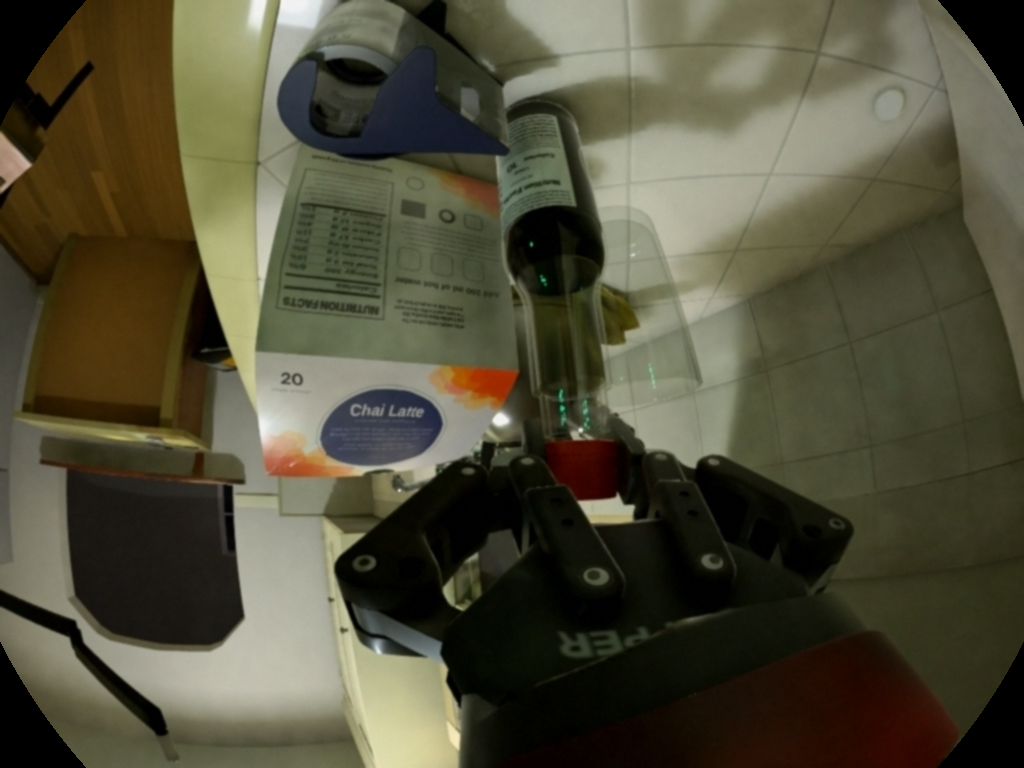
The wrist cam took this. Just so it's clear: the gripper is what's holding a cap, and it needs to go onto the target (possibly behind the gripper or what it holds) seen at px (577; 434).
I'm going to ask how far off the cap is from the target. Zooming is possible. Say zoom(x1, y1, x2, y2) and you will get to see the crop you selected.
zoom(510, 390, 650, 530)
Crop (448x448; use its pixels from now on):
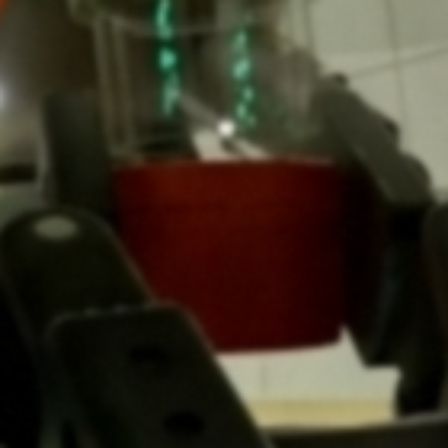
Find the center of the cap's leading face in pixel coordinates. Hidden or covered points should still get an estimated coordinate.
(215, 170)
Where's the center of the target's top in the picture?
(214, 142)
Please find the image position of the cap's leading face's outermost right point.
(339, 165)
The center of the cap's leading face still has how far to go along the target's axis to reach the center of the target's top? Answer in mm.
2.6 mm
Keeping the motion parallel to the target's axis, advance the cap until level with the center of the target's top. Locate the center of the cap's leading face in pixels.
(213, 150)
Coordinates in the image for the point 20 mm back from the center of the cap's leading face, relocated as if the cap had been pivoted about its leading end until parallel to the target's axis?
(229, 327)
